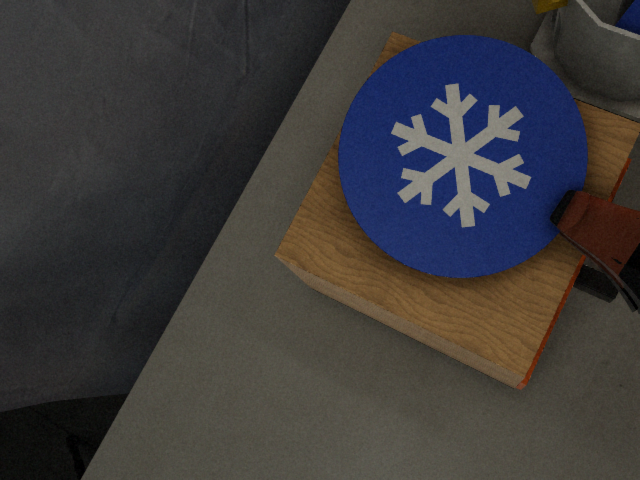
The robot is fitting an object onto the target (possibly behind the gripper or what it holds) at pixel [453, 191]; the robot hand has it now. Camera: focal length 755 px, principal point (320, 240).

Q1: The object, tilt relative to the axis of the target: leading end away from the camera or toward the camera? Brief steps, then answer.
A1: Leading end at (459, 156)
10 mm back along its center line: (460, 153)
If it were straight, that would be at (459, 150)
The difference has a component of 2.7 px toward the camera
At about 1.57 px/mm, that's 2.7 / 1.57 = 1.7 mm
Its top leans asin(1.7 / 10) = 10° that way, so its leading end points away from the camera
Answer: Away
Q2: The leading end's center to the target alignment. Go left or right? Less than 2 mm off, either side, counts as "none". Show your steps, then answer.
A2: Leading end at (459, 156), target at (453, 191)
Gap along the axis ≈ 22.4 mm
Pushed straight on, it lands at (460, 168)
Its miss has a component of 8.0 px right
Scale that way ≈ 1.59 px/mm
Offset = 8.0 / 1.59 = 5.0 mm
Answer: Left
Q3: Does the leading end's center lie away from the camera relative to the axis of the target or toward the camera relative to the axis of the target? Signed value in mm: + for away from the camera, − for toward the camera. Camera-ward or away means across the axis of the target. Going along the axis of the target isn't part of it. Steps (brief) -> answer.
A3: Leading end at (459, 156), target at (453, 191)
Gap along the axis ≈ 22.4 mm
Pushed straight on, it lands at (460, 168)
Its miss has a component of 22.5 px away from the camera
Scale that way ≈ 1.49 px/mm
Offset = 22.5 / 1.49 = 15.1 mm
Answer: +15.1
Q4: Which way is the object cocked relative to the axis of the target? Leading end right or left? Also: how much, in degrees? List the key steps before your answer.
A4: Leading end at (459, 156)
10 mm back along its center line: (460, 153)
If it were straight, that would be at (459, 150)
The difference has a component of 0.7 px right
At about 1.7 px/mm, that's 0.7 / 1.7 = 0.4 mm
Its top leans asin(0.4 / 10) = 2° that way, so its leading end points left
Answer: Left, 2°
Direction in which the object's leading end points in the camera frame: [0.14, 0.07, 0.99]
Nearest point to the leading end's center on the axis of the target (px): (452, 180)
